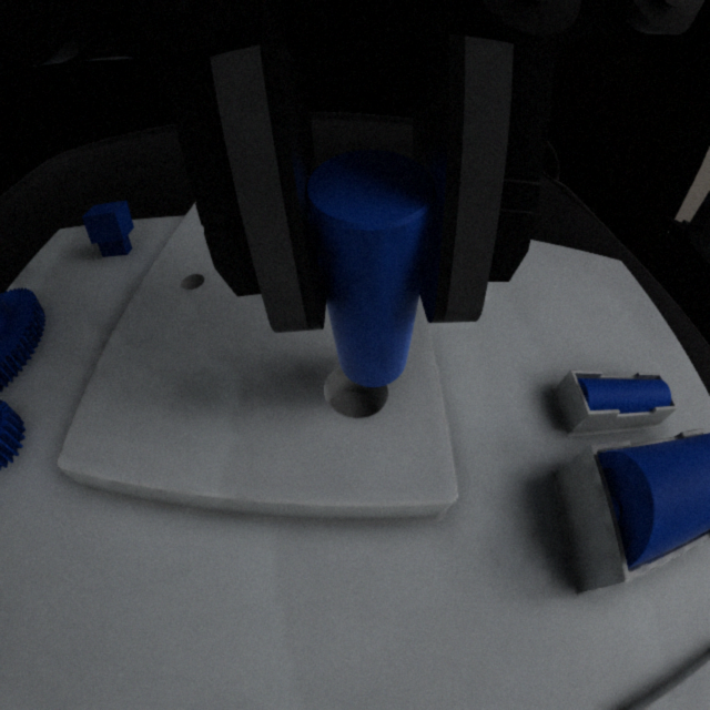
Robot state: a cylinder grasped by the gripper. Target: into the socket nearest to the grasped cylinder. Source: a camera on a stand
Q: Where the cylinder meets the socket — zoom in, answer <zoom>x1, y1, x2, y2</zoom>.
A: <zoom>210, 100, 580, 470</zoom>
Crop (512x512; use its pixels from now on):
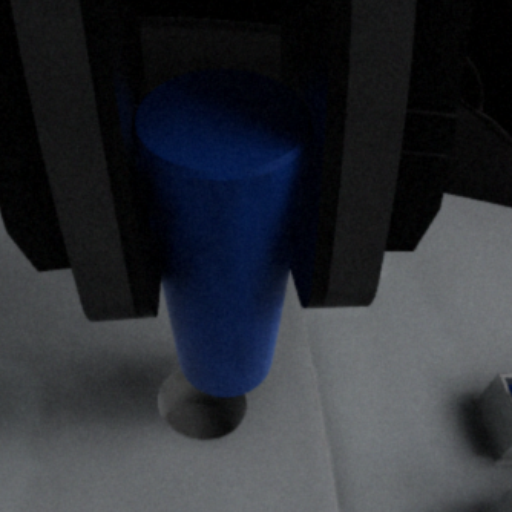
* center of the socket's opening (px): (202, 400)
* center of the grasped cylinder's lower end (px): (225, 353)
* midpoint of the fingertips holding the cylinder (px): (223, 212)
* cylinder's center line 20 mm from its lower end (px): (224, 290)
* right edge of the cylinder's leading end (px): (272, 360)
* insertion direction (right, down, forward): [-0.08, 0.64, 0.76]
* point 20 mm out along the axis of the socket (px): (213, 329)
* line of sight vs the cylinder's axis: 25.0°
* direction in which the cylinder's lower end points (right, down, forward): [0.05, 0.43, 0.90]
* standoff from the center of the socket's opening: 14 mm
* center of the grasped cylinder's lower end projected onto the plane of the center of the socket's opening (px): (216, 400)
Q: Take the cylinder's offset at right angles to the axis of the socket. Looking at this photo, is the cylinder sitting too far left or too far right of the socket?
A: It's sitting too far right.
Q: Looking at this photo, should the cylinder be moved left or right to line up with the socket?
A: It should be moved left.
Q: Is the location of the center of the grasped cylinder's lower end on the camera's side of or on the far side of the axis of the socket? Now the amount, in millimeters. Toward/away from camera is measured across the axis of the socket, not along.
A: 1 mm to the far side
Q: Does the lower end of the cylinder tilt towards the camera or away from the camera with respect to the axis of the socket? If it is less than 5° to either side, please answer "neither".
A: away
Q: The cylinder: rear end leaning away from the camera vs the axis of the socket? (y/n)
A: no
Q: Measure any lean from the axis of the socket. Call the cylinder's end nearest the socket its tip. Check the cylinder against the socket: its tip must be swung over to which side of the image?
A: Left
